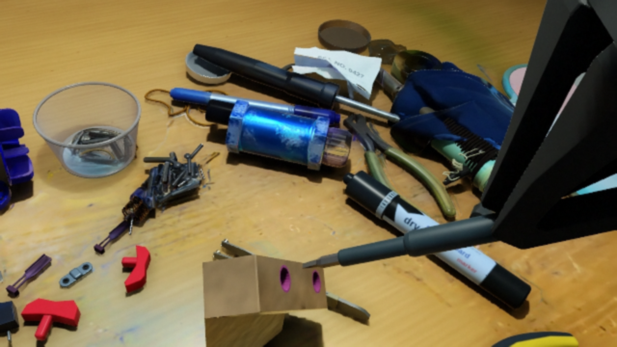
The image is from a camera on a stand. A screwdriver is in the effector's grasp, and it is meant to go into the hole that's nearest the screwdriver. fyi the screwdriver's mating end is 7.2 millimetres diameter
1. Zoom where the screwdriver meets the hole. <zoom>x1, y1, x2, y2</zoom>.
<zoom>230, 210, 360, 340</zoom>
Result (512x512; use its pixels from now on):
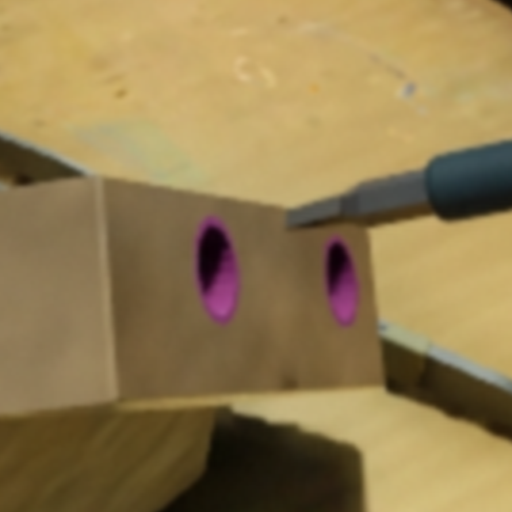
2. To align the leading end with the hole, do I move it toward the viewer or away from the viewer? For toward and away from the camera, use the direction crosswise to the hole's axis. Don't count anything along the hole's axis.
toward
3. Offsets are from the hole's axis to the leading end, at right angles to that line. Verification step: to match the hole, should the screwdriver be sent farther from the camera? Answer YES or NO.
NO
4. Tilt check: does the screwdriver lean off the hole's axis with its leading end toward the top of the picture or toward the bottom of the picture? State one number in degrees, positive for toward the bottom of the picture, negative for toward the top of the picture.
+3
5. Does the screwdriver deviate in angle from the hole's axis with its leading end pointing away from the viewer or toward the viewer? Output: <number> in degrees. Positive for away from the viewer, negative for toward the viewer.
+3
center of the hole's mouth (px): [217, 269]
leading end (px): [286, 220]
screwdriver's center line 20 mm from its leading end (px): [459, 185]
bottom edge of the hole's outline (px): [222, 315]
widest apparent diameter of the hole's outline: 91 px
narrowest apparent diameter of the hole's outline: 36 px
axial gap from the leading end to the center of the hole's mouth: 7.3 mm
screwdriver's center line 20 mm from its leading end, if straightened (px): [464, 195]
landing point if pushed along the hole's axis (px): [224, 228]
